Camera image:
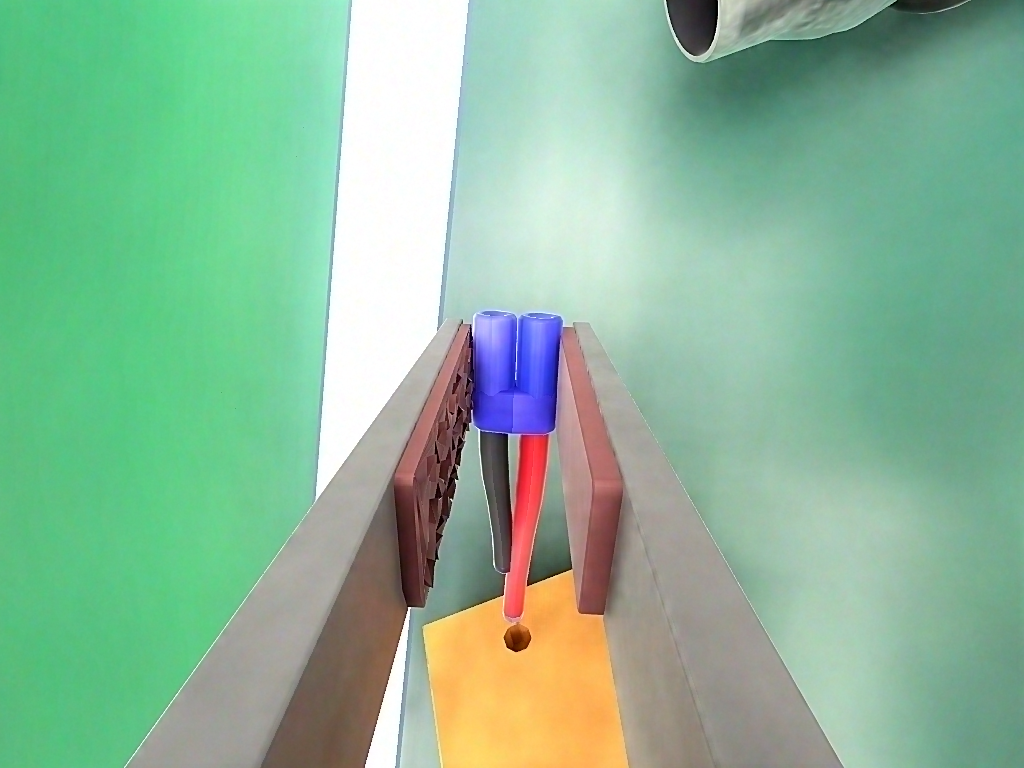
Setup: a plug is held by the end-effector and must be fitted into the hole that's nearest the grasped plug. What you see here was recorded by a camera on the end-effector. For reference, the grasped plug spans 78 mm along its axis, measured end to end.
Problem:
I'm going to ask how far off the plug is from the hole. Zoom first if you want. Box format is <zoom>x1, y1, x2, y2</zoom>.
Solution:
<zoom>420, 500, 580, 660</zoom>
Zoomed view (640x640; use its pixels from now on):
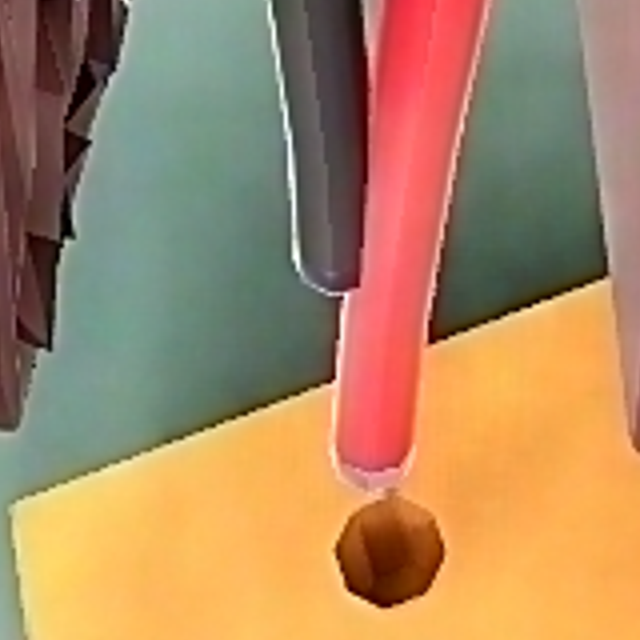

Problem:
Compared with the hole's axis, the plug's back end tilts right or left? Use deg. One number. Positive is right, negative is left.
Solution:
+14.5

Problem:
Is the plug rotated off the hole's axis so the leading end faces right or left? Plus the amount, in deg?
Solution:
Left, 14.5°

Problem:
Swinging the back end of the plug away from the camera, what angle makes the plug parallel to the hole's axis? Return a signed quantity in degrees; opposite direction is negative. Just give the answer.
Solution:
-13.9

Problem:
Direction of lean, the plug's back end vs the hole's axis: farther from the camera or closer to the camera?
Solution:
Farther

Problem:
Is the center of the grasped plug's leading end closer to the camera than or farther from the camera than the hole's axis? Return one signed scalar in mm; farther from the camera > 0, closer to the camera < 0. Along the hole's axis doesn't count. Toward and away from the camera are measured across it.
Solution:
-0.3

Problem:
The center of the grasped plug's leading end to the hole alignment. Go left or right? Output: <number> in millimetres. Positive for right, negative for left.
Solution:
-0.2

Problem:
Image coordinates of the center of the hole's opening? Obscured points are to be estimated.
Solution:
[389, 550]

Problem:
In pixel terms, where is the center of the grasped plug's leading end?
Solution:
[371, 478]

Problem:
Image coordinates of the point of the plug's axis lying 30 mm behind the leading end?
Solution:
[386, 78]

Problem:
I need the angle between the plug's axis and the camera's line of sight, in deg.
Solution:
43.6°

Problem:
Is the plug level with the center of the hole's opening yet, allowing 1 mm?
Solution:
No

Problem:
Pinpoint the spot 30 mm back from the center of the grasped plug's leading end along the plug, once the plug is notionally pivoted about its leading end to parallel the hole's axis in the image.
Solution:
[288, 202]

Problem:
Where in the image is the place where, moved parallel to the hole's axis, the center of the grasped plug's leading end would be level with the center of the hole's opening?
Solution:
[394, 553]
